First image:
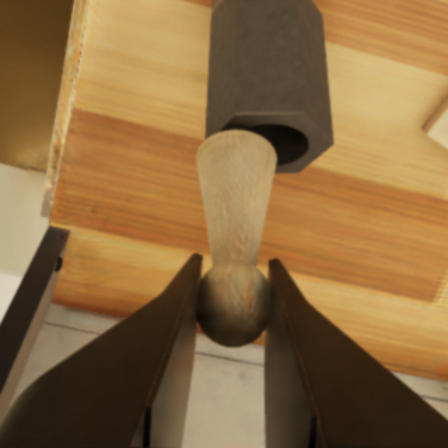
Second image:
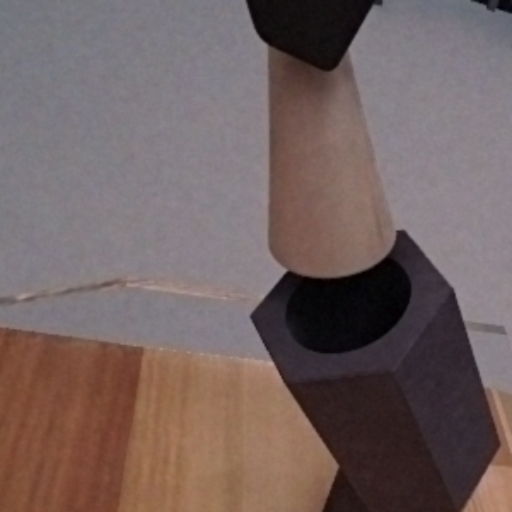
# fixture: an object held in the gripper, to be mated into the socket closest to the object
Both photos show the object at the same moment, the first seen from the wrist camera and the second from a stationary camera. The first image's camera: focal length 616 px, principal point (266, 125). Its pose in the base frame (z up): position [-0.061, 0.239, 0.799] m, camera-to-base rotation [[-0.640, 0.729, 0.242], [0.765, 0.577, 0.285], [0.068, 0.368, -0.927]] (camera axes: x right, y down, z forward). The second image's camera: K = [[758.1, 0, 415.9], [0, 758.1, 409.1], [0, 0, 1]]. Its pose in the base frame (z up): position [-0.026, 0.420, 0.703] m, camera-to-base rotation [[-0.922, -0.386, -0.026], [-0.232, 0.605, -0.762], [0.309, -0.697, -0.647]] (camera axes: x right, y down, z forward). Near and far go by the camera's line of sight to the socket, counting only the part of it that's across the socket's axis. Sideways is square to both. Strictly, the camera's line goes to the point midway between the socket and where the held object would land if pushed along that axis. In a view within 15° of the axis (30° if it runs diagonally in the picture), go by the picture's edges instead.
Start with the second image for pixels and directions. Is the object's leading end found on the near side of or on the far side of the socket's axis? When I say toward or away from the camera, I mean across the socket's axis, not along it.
Far side
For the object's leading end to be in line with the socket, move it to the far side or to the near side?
Near side
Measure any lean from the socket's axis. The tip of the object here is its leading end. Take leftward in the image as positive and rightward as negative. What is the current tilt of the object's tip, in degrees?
14°
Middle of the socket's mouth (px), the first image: (269, 146)
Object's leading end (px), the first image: (236, 158)
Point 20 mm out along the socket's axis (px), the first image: (270, 202)
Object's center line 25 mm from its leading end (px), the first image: (235, 221)
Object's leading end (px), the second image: (332, 239)
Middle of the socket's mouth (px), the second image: (347, 301)
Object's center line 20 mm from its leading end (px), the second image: (320, 144)
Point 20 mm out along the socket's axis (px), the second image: (310, 223)
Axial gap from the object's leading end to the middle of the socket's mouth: 6 mm
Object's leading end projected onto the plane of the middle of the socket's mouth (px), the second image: (343, 262)
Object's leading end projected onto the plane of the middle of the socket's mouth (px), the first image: (236, 140)
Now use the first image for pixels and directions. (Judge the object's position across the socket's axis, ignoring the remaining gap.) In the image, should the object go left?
No
